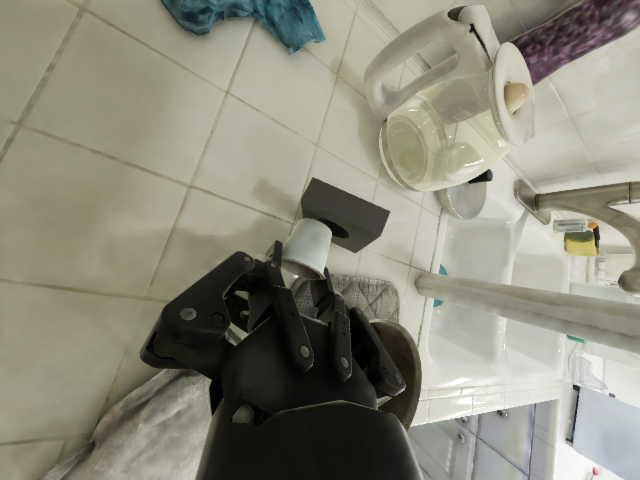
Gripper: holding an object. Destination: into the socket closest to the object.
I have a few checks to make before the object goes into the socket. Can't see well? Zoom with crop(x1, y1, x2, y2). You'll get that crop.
crop(270, 180, 390, 300)
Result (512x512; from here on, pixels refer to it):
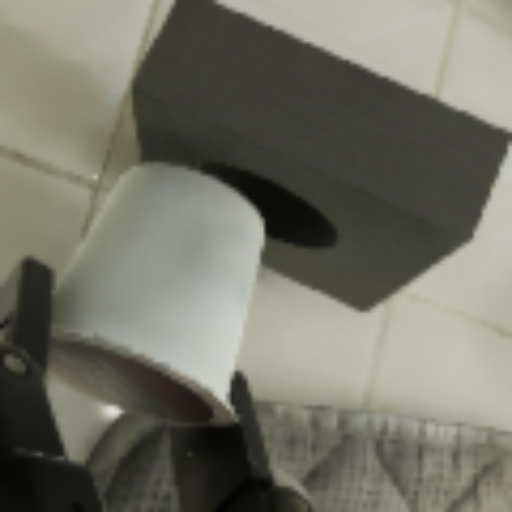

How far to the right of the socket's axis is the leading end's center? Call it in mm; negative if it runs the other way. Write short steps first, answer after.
Leading end at (192, 207), socket at (257, 206)
Gap along the axis ≈ 7.2 mm
Pushed straight in, it lands at (205, 181)
Its miss has a component of 58.0 px to the left
Scale that way ≈ 4.25 px/mm
Offset = 58.0 / 4.25 = 13.6 mm
So: -13.6

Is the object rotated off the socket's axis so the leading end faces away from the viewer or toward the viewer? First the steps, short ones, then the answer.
If it were straight, the object would be seen about 75° from end-on
It's seen about 63° from end-on
Its rear end leans 75 - 63 = 12° toward the viewer, so its leading end points away from the viewer
So: away

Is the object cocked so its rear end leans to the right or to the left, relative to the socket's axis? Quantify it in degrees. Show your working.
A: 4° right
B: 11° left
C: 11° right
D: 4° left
Leading end at (192, 207)
30 mm back along its center line: (146, 321)
If it were straight, that would be at (135, 323)
The difference has a component of 10.2 px to the right
At about 4.53 px/mm, that's 10.2 / 4.53 = 2.3 mm
Its rear end leans asin(2.3 / 30) = 4° that way, so its leading end points to the left
So: A

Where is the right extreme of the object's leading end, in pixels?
(264, 236)

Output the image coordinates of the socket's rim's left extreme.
(178, 168)

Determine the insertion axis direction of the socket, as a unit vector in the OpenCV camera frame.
[0.42, -0.88, 0.22]
